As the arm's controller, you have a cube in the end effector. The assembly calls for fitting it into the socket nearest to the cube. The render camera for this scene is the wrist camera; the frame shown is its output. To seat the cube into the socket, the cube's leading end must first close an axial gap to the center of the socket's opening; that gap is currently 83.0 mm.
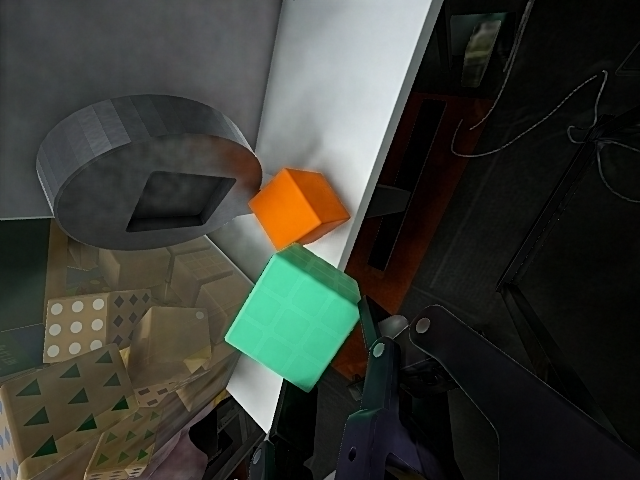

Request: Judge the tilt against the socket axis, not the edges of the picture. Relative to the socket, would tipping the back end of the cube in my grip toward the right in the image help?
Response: No
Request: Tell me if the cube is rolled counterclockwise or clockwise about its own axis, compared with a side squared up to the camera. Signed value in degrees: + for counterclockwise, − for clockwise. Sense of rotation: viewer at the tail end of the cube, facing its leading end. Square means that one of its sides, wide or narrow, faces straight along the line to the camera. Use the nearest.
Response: 24
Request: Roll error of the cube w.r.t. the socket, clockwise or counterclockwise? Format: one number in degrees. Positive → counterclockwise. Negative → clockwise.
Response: -20
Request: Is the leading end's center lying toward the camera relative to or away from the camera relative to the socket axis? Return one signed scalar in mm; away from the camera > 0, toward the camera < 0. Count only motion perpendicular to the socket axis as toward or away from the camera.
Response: -13
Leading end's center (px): (263, 282)
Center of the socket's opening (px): (184, 204)
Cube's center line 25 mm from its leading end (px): (295, 303)
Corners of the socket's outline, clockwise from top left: (152, 169), (238, 178), (203, 225), (124, 233)
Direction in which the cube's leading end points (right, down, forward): [-0.85, -0.53, 0.03]
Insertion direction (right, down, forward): [-0.53, -0.83, 0.18]
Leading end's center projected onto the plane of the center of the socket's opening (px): (208, 184)
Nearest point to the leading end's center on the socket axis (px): (235, 302)
